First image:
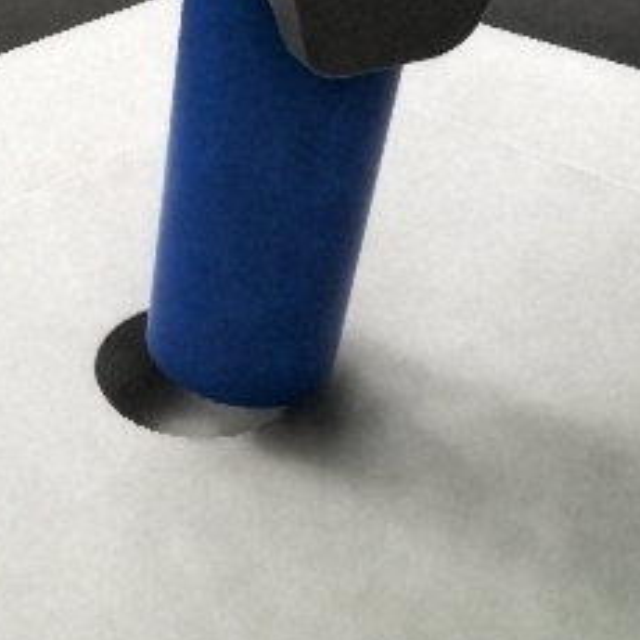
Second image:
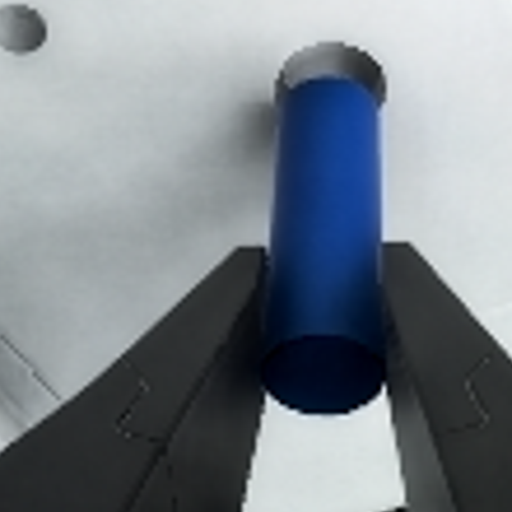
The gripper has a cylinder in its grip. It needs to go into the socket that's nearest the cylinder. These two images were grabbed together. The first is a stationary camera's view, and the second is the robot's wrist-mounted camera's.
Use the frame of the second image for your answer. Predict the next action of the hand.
Swing the cylinder's back end 5° toward the camera, pivoting on its leading end. Shift the cylinder 3.7 mm toward the camera. Then slide it straight in.
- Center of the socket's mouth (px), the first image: [196, 364]
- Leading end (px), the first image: [239, 348]
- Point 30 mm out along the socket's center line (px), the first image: [204, 37]
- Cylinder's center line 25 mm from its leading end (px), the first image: [283, 80]
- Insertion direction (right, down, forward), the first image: [0.03, 0.86, 0.52]
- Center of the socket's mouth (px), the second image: [330, 89]
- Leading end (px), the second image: [329, 112]
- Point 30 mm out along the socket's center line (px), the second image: [329, 219]
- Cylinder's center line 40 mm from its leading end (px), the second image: [324, 320]
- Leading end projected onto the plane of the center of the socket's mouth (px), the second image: [329, 108]
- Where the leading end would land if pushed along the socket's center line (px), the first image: [238, 358]

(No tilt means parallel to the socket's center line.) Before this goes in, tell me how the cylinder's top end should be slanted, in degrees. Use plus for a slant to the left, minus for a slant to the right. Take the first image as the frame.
+5°

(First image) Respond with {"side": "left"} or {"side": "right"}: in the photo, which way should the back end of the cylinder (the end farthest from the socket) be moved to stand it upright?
{"side": "left"}
